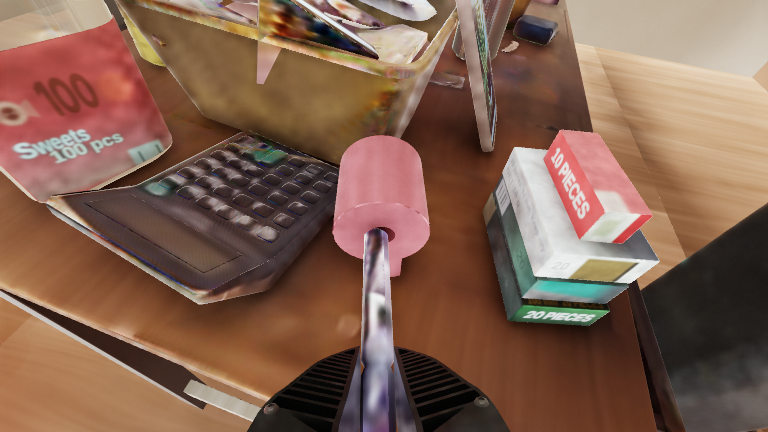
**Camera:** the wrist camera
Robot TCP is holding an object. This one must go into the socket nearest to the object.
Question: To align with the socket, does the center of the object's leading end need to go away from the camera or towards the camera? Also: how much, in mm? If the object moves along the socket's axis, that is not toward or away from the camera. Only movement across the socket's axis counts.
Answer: 4 mm away
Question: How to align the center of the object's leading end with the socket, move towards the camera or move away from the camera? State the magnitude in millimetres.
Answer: 4 mm away
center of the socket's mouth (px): x=381, y=235
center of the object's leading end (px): x=376, y=233
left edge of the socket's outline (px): x=367, y=235
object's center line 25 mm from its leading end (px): x=376, y=271
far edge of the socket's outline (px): x=381, y=243
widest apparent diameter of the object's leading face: 20 px
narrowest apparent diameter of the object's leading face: 12 px
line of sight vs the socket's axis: 52.9°
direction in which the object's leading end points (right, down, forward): [-0.02, -0.75, 0.66]
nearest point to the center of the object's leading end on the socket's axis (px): x=381, y=237
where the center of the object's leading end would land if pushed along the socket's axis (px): x=376, y=230
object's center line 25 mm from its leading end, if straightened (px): x=375, y=272
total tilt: 1.3°
